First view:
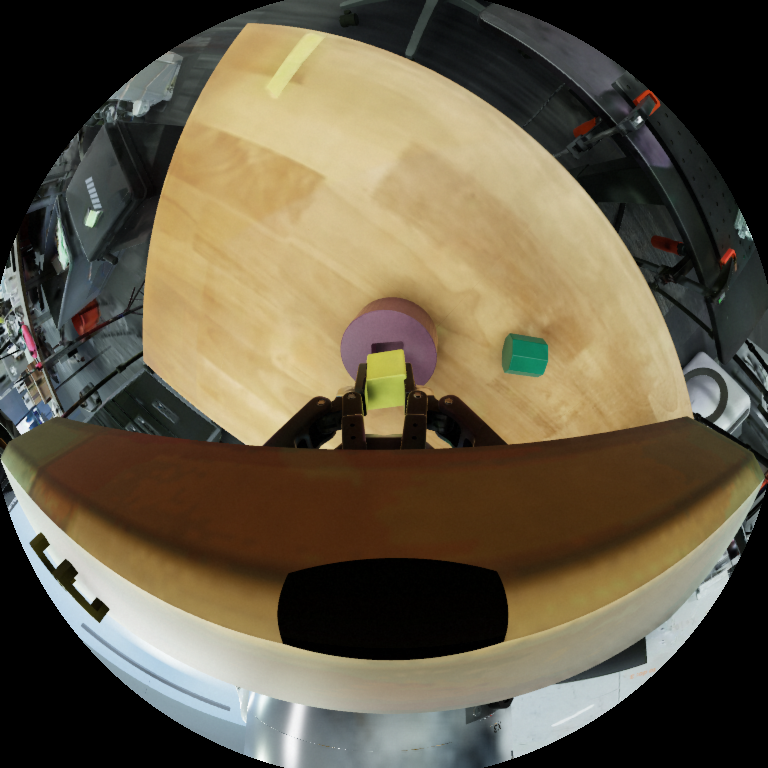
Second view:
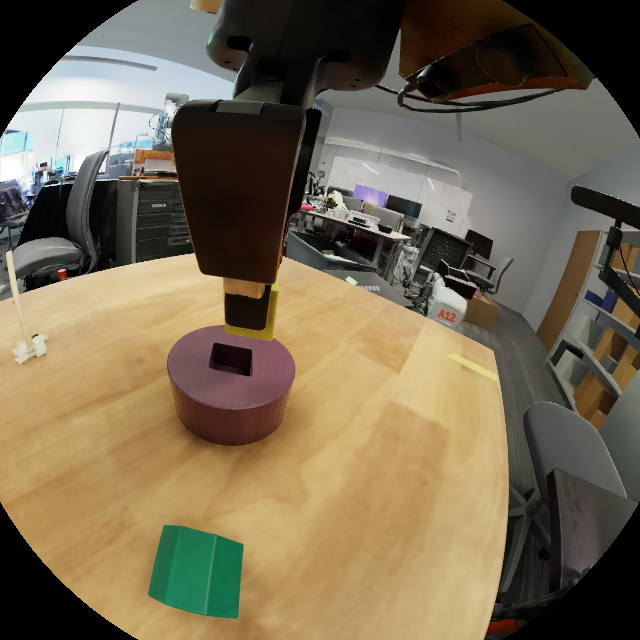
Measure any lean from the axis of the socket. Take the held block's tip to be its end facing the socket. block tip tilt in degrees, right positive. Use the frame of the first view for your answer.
-11
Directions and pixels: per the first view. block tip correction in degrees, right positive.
11
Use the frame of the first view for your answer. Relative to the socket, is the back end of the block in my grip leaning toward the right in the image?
Yes
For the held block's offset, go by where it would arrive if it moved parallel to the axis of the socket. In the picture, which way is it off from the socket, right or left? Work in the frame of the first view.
right
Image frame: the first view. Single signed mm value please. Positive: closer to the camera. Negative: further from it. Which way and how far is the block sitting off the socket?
12
